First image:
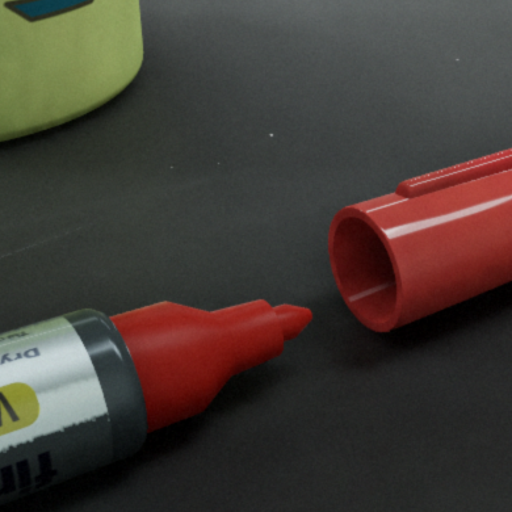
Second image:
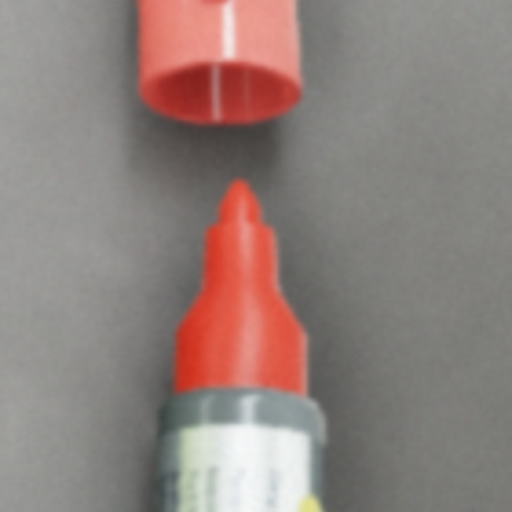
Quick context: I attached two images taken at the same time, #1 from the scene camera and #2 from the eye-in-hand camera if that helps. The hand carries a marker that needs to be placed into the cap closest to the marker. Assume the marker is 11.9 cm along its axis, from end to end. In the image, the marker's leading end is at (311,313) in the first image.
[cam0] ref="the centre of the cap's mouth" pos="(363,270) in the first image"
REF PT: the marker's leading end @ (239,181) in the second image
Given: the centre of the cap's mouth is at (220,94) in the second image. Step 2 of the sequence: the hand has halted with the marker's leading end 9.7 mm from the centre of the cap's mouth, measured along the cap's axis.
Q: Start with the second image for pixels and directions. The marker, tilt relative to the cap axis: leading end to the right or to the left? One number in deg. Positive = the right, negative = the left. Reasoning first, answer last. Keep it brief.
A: Leading end at (239,181)
30 mm back along its center line: (240,439)
If it were straight, that would be at (242,440)
The difference has a component of 2.3 px to the left
At about 9.28 px/mm, that's 2.3 / 9.28 = 0.2 mm
Its rear end leans asin(0.2 / 30) = 0° that way
Answer: 0
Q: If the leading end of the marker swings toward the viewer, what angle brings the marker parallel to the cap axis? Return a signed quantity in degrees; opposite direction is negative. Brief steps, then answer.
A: Leading end at (239,181)
30 mm back along its center line: (240,439)
If it were straight, that would be at (242,440)
The difference has a component of 1.3 px toward the viewer
At about 1.84 px/mm, that's 1.3 / 1.84 = 0.7 mm
Its rear end leans asin(0.7 / 30) = 1° that way, so its leading end points away from the viewer
Answer: 1
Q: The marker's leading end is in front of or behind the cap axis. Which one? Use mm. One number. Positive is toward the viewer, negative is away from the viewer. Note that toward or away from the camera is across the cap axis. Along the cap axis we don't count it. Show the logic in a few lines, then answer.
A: The second image: leading end at (239,181), cap at (220,94)
The first image: leading end at (311,313), cap at (363,270)
Let g be the gap along the axis, d the offset away from the second image's camera, and s the offset to the right in the second image
s ≈ 1.8 mm
In the second image it looks 9.9 mm out along the axis: 0.91 g + 0.41 d = 9.9
In the first image it looks 3.1 mm across the axis (down is positive): 0.88 d + 0.47 s = 3.1
Solving: g = 9.7 mm, d = 2.6 mm
Answer: -2.6
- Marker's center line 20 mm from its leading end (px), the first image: (168,361)
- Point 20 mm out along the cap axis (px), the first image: (232,316)
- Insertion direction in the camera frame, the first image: [0.80, -0.29, 0.53]
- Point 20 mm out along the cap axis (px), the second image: (224,259)
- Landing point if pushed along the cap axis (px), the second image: (236,103)
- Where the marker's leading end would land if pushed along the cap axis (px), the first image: (372,291)
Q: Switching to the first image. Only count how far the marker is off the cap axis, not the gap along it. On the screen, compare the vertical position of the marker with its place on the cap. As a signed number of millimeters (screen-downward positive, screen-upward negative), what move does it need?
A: -3.1 mm
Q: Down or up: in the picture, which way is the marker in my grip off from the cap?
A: down
